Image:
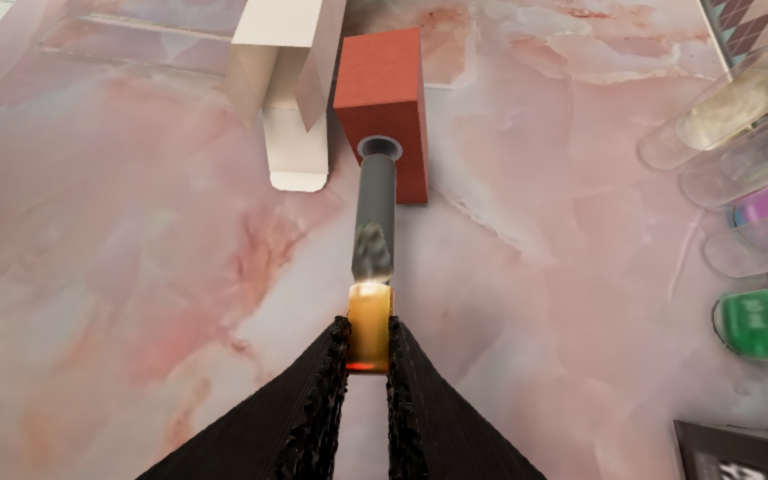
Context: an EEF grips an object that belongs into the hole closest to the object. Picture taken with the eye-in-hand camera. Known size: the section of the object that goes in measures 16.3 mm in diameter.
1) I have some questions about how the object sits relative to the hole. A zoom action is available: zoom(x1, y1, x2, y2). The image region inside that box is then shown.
zoom(270, 100, 460, 290)
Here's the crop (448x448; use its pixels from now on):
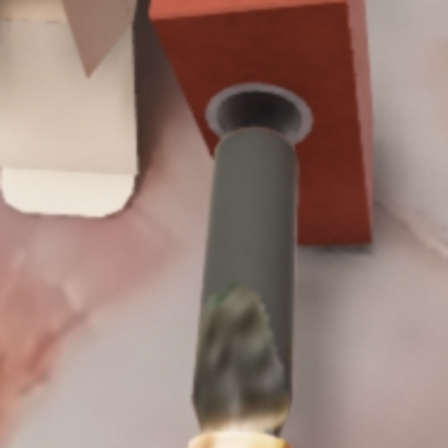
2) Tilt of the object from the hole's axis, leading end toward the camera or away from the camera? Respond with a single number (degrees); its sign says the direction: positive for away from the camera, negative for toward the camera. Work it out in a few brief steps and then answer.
If it were straight, the object would be seen about 56° from end-on
It's seen about 49° from end-on
Its tail end leans 56 - 49 = 7° toward the camera, so its leading end points away from the camera
Answer: +7
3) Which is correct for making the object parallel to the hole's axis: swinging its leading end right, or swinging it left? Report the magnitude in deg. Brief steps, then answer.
Leading end at [256, 155]
50 mm back along its center line: [241, 394]
If it were straight, that would be at [235, 405]
The difference has a component of 5.4 px right
At about 6.05 px/mm, that's 5.4 / 6.05 = 0.9 mm
Its tail end leans asin(0.9 / 50) = 1° that way, so its leading end points left
Answer: Right, 1°
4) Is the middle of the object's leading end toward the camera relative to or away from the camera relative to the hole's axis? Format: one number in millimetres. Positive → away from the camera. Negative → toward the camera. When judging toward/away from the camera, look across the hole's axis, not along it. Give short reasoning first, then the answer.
Leading end at [256, 155], hole at [259, 119]
Gap along the axis ≈ 11.1 mm
Pushed straight in, it lands at [259, 108]
Its miss has a component of 11.3 px toward the camera
Scale that way ≈ 3.15 px/mm
Offset = 11.3 / 3.15 = 3.6 mm
Answer: -3.6
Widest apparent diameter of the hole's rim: 87 px
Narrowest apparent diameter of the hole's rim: 54 px
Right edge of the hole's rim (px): [302, 123]
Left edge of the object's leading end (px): [214, 152]
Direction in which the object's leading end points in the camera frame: [0.04, -0.89, 0.46]
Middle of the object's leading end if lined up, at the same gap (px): [255, 165]
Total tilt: 7°
